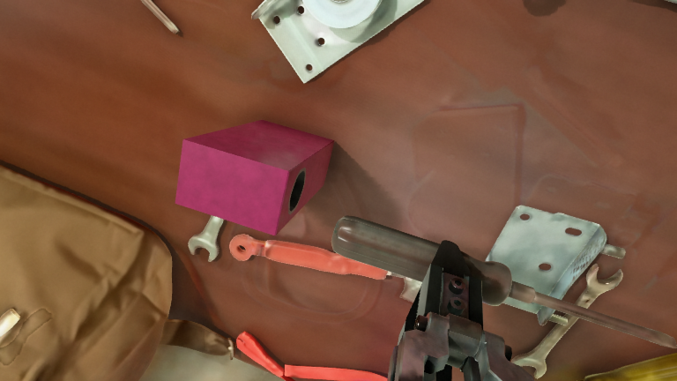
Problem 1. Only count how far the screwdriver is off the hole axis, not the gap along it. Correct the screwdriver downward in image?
No
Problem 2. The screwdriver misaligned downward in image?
Yes
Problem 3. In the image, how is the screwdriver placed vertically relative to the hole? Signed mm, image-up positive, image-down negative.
-13.9 mm
